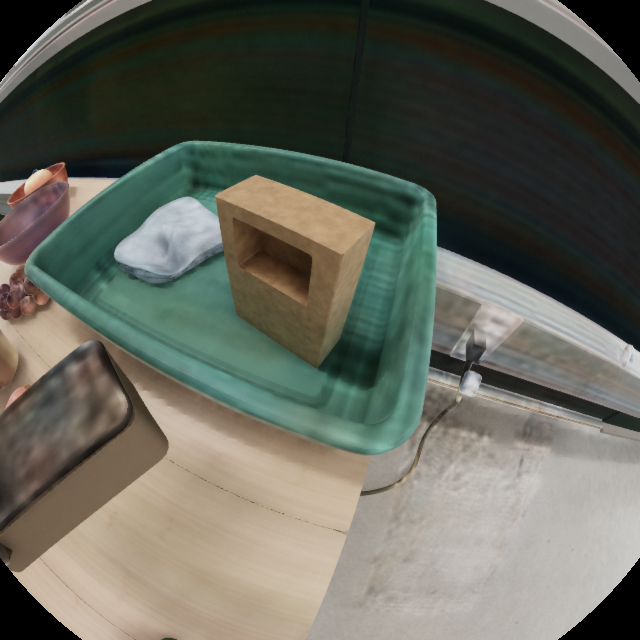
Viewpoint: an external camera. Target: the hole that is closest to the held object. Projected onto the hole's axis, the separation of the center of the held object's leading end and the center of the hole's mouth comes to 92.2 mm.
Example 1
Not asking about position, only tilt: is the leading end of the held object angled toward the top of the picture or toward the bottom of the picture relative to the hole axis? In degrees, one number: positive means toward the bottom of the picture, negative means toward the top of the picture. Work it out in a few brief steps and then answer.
Leading end at [131, 390]
50 mm back along its center line: [52, 454]
If it were straight, that would be at [64, 469]
The difference has a component of 18.7 px toward the top of the picture
At about 2.4 px/mm, that's 18.7 / 2.4 = 7.8 mm
Its rear end leans asin(7.8 / 50) = 9° that way, so its leading end points toward the bottom of the picture
So: 9

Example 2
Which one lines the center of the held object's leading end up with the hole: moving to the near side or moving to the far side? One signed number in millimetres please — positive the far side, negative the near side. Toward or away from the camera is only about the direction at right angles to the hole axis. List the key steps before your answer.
Leading end at [131, 390], hole at [269, 261]
Gap along the axis ≈ 92.2 mm
Pushed straight in, it lands at [269, 262]
Its miss has a component of 0.4 px to the far side
Scale that way ≈ 1.04 px/mm
Offset = 0.4 / 1.04 = 0.4 mm
So: -0.4

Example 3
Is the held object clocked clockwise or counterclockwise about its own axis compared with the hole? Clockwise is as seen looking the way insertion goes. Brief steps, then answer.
Across its leading end, its midline runs from [116, 360] to [154, 427]
Matched to the hole, that would run from [112, 356] to [158, 430]
So it's rolled about 9° counterclockwise
So: Counterclockwise
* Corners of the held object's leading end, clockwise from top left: [99, 336], [131, 381], [172, 444], [132, 405]
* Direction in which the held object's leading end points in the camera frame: [0.64, -0.52, 0.57]
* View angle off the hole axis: 57°
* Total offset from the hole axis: 0.7 mm
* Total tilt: 9°
